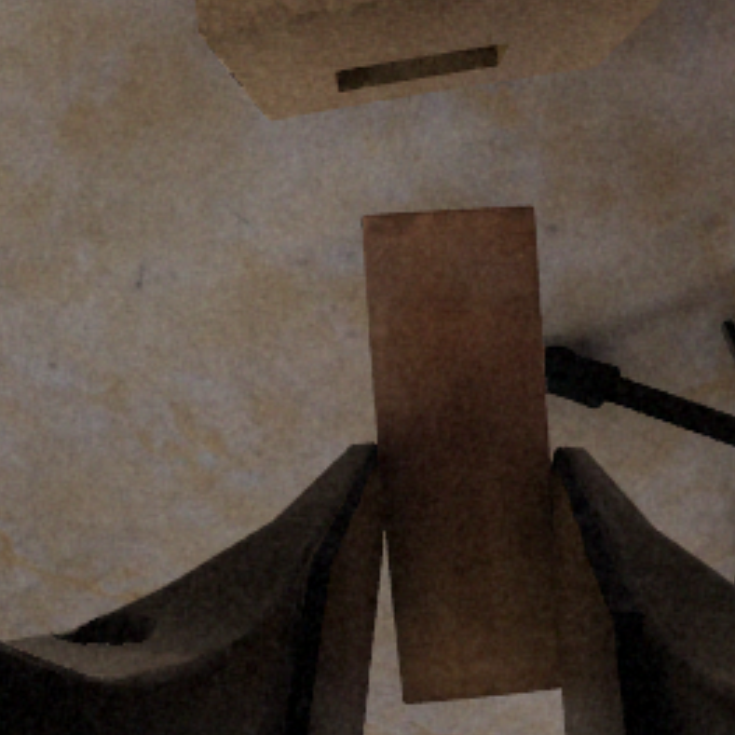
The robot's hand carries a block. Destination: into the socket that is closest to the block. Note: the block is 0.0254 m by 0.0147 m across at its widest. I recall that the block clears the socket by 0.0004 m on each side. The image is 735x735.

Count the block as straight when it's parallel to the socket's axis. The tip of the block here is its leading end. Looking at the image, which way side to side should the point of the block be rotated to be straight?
Left

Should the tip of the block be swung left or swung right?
It should be swung left.

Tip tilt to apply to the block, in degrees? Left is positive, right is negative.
+7°
